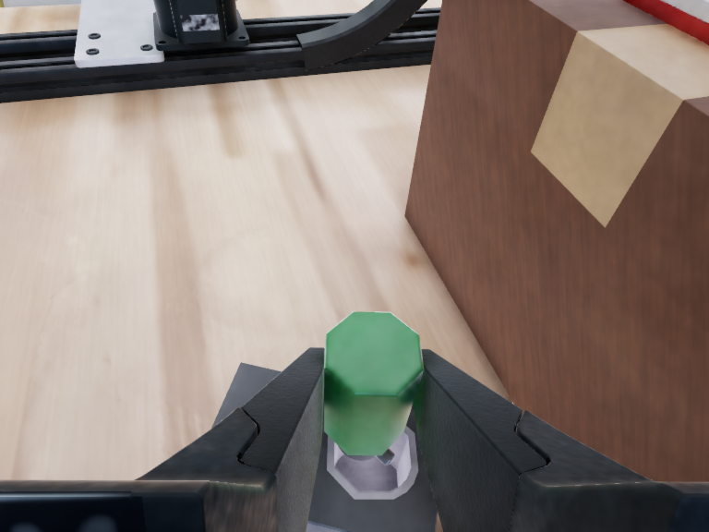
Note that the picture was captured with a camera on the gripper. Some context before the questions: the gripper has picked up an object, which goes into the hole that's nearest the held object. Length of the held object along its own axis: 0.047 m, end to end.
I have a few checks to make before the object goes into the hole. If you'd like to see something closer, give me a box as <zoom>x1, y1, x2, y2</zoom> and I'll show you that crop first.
<zoom>230, 270, 480, 520</zoom>
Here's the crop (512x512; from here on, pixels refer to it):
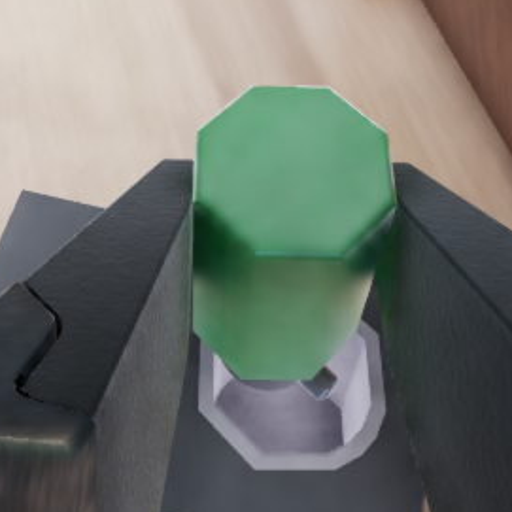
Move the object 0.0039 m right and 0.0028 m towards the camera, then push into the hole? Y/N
Yes. It's already straight, so go ahead.
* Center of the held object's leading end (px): (267, 343)
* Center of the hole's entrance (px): (291, 371)
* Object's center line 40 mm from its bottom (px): (289, 196)
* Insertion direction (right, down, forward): [-0.05, 0.67, 0.74]
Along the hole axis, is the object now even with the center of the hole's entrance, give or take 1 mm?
Yes
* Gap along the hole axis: 0.0006 m
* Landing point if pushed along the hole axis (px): (266, 345)
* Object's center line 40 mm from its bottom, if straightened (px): (290, 190)
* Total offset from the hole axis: 0.0048 m
